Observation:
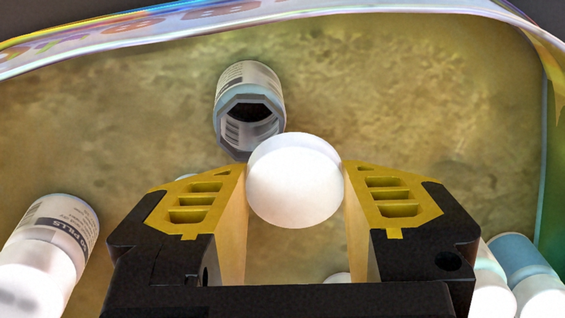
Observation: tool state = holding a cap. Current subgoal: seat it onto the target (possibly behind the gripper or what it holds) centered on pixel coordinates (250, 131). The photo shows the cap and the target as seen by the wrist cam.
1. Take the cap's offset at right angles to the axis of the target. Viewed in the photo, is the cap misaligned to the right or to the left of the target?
Right

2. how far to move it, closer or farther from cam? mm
closer, 4.8 mm

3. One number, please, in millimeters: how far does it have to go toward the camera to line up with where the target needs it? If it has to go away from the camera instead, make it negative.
+4.8 mm

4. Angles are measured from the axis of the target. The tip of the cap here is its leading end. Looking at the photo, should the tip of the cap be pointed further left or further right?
It should be pointed further left.

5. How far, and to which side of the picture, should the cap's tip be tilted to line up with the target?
5° to the left

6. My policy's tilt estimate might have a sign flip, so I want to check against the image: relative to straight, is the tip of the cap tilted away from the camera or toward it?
The tip is tilted toward the camera.
